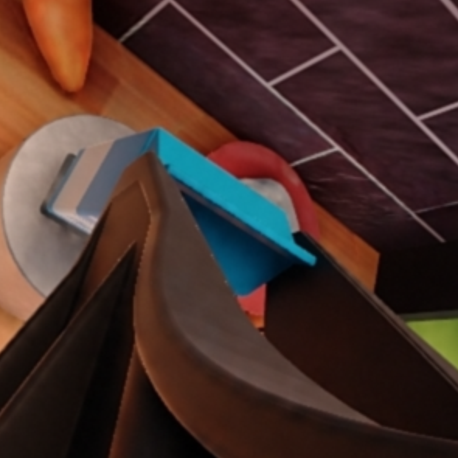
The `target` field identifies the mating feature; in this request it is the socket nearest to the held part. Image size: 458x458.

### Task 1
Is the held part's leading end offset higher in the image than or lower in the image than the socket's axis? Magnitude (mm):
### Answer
0 mm
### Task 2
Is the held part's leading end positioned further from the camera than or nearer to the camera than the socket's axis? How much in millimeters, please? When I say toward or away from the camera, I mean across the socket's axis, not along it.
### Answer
Nearer, 1 mm
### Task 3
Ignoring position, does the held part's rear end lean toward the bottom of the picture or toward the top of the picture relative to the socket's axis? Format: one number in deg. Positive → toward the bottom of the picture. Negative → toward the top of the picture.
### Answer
8
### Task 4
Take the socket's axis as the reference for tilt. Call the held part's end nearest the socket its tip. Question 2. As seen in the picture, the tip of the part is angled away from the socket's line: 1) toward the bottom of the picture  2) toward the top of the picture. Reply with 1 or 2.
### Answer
2
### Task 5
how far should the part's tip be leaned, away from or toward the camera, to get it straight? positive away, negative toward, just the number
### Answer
-17°
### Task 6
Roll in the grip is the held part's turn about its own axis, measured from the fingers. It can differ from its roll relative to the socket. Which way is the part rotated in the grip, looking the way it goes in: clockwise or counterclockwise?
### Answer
clockwise
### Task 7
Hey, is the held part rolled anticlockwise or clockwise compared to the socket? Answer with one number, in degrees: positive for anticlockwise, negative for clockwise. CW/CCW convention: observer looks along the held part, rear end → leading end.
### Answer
1
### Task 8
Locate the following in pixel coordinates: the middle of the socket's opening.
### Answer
(103, 211)
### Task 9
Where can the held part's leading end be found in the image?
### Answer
(113, 207)
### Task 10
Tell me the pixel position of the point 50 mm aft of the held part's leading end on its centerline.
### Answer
(166, 211)
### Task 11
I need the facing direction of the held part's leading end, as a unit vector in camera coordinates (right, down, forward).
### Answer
[-0.39, 0.05, 0.92]
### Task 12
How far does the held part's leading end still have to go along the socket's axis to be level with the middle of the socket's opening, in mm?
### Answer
8 mm
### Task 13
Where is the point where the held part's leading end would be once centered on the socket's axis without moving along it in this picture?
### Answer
(114, 207)
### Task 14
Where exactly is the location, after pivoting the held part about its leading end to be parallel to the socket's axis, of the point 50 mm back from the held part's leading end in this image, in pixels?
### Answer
(195, 172)
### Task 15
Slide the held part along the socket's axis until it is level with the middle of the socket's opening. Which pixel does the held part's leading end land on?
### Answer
(102, 212)
